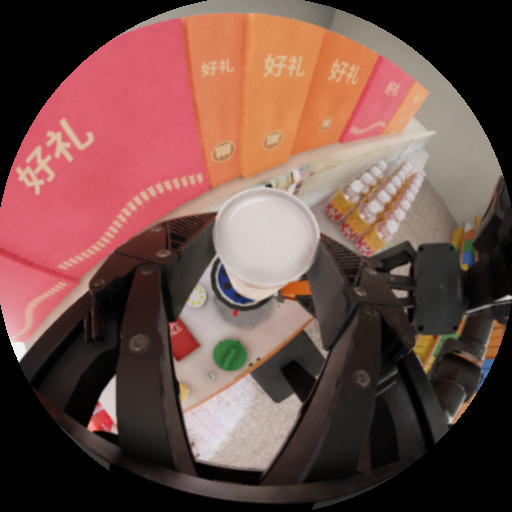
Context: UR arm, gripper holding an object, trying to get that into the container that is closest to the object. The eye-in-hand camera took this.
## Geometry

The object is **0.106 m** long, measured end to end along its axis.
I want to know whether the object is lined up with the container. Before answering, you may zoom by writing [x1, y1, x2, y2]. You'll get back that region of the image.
[190, 190, 320, 320]
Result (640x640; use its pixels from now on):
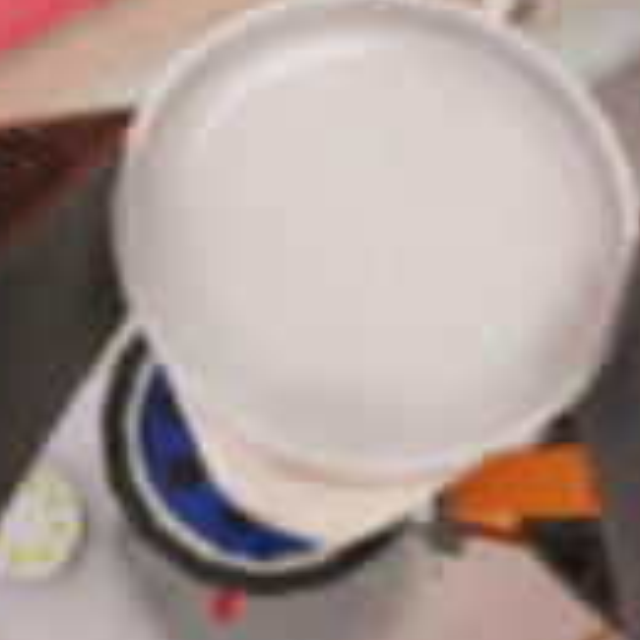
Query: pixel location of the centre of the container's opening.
[267, 426]
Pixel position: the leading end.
[325, 405]
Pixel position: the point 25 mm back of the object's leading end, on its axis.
[333, 378]
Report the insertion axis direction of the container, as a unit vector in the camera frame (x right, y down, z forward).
[-0.07, 0.30, 0.95]
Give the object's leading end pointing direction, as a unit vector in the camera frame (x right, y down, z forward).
[-0.06, 0.31, 0.95]
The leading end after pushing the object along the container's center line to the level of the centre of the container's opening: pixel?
[323, 410]
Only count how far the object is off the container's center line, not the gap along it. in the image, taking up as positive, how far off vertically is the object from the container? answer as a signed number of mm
+4 mm
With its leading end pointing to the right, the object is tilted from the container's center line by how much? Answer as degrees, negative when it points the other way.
0
